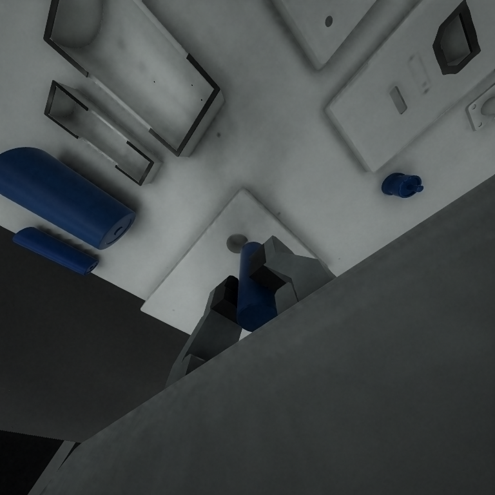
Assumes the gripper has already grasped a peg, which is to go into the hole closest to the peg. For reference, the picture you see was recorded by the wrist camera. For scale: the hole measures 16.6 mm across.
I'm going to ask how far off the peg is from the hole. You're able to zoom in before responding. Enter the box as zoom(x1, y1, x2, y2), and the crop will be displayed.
zoom(160, 170, 330, 340)
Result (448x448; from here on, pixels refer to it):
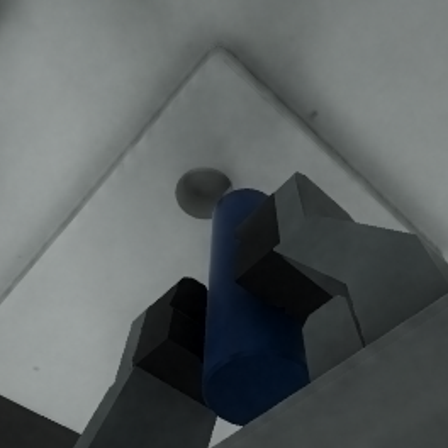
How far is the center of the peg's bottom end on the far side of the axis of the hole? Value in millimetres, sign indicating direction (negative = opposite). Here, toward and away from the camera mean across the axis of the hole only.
-4.7
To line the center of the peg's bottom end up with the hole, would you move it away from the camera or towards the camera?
Away
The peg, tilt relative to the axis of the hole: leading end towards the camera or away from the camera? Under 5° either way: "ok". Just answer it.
ok
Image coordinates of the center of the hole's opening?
(204, 194)
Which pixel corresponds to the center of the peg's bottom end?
(245, 217)
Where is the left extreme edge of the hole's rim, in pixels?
(175, 193)
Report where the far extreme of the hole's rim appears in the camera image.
(205, 219)
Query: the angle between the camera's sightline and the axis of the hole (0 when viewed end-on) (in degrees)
27
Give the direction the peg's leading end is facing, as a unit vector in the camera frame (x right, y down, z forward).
[-0.01, -0.47, 0.88]
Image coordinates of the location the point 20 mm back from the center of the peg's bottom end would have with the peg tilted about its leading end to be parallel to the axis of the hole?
(249, 268)
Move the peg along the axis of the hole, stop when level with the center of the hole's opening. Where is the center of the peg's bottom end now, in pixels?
(243, 180)
